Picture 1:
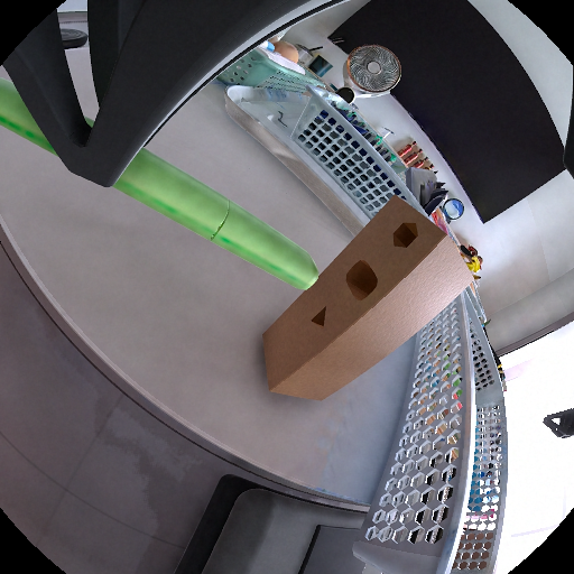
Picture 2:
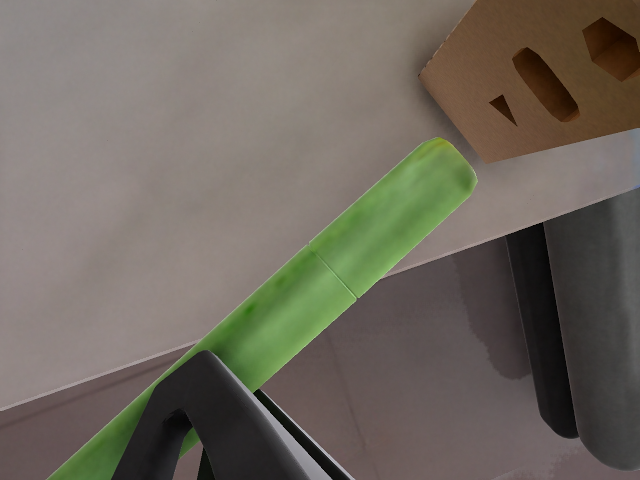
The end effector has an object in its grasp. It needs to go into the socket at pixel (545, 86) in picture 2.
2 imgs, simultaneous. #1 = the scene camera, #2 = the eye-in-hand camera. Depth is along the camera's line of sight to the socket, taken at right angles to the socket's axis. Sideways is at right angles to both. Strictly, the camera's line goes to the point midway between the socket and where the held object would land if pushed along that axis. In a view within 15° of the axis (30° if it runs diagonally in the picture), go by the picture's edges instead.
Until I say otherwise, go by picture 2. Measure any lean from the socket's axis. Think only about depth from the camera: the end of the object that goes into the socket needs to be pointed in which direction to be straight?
Toward the camera

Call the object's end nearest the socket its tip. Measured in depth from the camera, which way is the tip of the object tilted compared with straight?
Away from the camera

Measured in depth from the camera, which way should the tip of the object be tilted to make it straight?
Toward the camera

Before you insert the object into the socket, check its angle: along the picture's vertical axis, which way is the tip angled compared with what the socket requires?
Up

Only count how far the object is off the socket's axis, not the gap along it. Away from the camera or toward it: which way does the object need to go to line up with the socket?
toward
